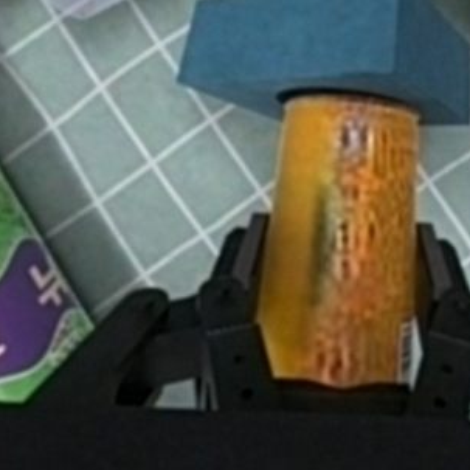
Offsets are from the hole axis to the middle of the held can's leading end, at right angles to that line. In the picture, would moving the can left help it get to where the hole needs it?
Yes

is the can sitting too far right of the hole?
yes
